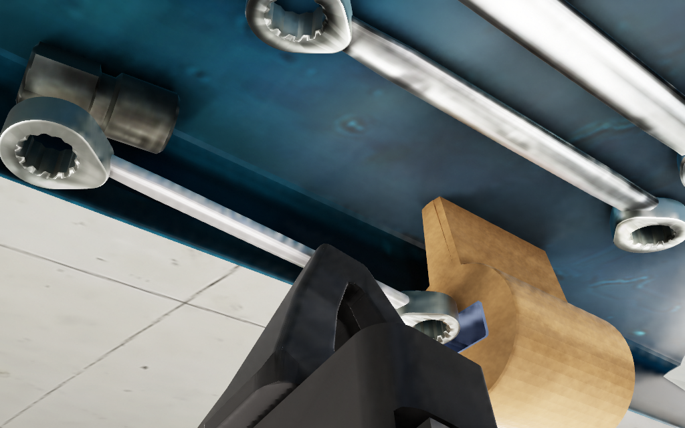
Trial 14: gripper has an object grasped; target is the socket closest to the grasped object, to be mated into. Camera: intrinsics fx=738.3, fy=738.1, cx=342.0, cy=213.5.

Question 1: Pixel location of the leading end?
[449, 329]
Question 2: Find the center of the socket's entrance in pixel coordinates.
[456, 334]
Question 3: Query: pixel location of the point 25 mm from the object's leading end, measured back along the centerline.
[383, 298]
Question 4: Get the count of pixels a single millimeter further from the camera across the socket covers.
2.5
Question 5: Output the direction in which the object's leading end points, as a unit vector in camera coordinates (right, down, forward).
[0.78, 0.40, 0.48]
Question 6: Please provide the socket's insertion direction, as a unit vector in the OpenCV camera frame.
[0.77, 0.35, 0.53]
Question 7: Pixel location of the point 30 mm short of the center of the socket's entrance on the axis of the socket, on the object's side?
[377, 303]
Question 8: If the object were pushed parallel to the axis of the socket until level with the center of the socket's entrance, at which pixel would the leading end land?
[452, 330]
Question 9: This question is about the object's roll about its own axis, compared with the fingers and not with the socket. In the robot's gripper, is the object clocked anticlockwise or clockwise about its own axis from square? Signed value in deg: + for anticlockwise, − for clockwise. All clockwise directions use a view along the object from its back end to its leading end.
-8
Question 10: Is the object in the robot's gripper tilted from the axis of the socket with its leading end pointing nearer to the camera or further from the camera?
nearer
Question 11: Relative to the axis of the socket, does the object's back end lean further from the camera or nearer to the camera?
further
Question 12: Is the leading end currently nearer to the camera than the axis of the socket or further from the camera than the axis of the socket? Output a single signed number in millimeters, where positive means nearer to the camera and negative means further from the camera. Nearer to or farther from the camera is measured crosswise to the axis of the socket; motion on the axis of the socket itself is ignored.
-2.0
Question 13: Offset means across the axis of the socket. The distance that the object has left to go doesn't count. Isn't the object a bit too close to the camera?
No
